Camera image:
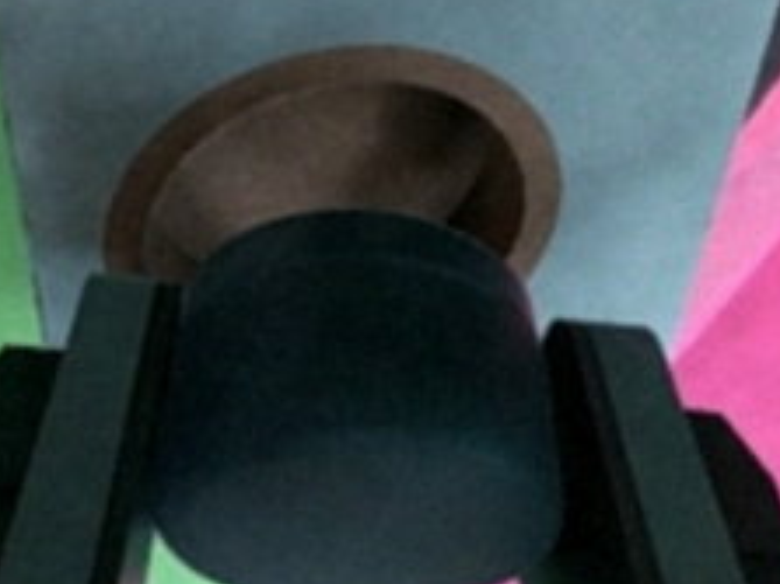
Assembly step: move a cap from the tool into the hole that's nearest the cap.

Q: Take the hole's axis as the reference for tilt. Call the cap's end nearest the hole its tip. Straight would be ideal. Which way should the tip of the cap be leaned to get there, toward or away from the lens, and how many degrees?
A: Away from the lens, 6°
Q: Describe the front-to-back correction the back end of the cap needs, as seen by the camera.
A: Leaning toward the camera
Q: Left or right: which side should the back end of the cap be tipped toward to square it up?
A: Right
